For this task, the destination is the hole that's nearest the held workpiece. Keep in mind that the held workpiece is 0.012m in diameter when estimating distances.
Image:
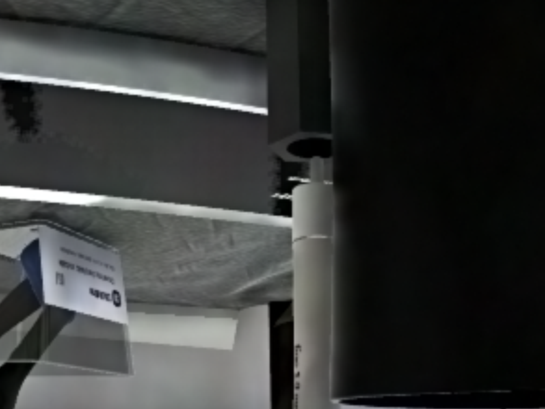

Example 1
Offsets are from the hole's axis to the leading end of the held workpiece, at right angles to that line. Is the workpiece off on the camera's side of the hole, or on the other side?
the camera's side

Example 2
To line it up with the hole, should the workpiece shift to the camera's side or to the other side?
the other side

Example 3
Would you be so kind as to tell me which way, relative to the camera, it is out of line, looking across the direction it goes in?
Toward the camera
